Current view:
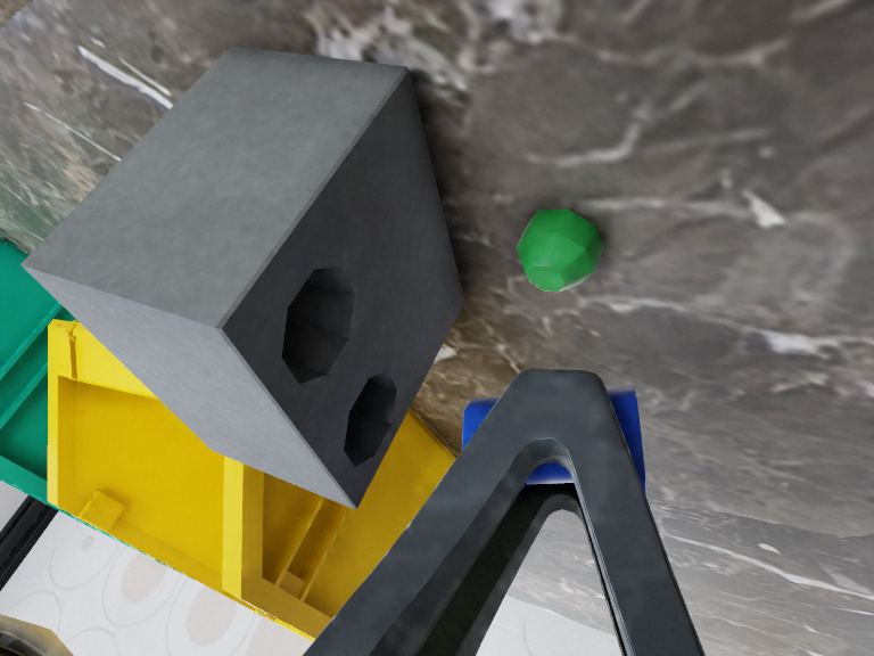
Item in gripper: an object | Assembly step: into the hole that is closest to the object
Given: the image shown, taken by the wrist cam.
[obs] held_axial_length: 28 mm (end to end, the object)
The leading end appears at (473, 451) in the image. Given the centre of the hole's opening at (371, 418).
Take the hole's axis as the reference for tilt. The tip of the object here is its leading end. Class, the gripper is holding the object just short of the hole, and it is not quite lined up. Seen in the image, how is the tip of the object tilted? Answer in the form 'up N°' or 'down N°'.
down 22°
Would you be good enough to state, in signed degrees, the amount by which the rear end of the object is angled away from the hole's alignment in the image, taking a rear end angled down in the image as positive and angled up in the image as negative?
-22°
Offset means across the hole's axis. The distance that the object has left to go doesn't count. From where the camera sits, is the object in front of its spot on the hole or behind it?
in front
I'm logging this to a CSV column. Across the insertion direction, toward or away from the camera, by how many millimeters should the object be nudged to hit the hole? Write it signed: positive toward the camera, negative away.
-5.3
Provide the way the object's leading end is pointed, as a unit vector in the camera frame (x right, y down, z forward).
[-0.96, 0.10, 0.25]
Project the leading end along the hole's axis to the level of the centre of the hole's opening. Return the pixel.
(361, 412)
